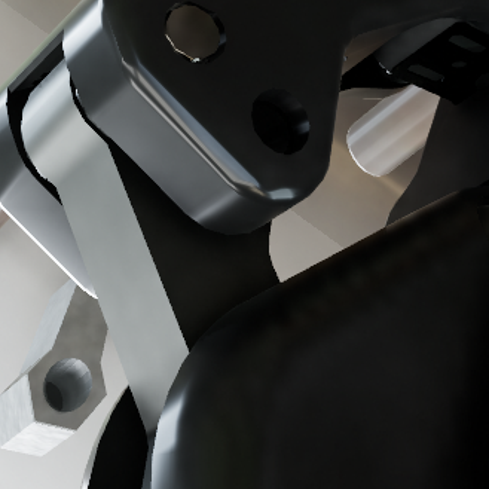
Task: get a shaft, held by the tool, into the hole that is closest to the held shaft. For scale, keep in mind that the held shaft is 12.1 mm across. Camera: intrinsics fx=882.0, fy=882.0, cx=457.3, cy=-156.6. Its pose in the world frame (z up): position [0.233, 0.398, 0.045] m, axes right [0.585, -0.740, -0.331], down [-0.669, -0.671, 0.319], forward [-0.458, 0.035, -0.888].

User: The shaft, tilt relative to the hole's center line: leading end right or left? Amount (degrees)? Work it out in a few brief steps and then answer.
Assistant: Leading end at (367, 150)
10 mm back along its center line: (400, 124)
If it were straight, that would be at (397, 127)
The difference has a component of 3.8 px right
At about 4.41 px/mm, that's 3.8 / 4.41 = 0.9 mm
Its rear end leans asin(0.9 / 10) = 5° that way, so its leading end points left
=> Left, 5°
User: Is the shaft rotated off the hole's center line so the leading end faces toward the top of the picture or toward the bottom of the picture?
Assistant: Down
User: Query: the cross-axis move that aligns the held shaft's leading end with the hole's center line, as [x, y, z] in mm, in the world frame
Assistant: [0.1, 1.9, 7.8]
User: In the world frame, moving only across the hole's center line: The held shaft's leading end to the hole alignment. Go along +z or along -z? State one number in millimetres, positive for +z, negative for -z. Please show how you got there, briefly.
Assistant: Move right ≈ -5.0 mm, along [-0.06, -0.90, -0.43]
Move toward the bottom of the picture ≈ 6.2 mm, along [-0.03, -0.43, 0.90]
z: -5.0 × -0.43 + 6.2 × 0.9 = 7.7 mm
=> 7.7
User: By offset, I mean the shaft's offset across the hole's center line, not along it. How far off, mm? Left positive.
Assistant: -5.0 mm
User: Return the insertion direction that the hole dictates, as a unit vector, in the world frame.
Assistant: [-1.00, 0.07, 0.00]
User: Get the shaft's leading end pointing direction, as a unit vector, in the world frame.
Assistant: [-0.98, 0.09, 0.15]
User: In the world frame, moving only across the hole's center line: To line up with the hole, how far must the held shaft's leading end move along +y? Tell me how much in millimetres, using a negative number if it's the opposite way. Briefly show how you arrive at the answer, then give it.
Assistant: Move right ≈ -5.0 mm, along [-0.06, -0.90, -0.43]
Move toward the bottom of the picture ≈ 6.2 mm, along [-0.03, -0.43, 0.90]
y: -5.0 × -0.9 + 6.2 × -0.43 = 1.8 mm
=> 1.8
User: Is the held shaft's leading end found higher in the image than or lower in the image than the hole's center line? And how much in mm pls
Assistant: Higher, 6.2 mm
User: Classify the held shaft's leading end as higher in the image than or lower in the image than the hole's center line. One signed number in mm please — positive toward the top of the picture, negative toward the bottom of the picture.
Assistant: 6.2
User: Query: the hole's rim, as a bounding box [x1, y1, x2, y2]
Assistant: [43, 357, 91, 412]
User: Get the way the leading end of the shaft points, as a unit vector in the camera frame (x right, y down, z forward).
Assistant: [-0.70, 0.64, 0.32]
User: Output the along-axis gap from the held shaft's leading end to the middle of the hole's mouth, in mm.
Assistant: 126.2 mm
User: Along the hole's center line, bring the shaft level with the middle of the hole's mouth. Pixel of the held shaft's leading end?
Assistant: (93, 364)
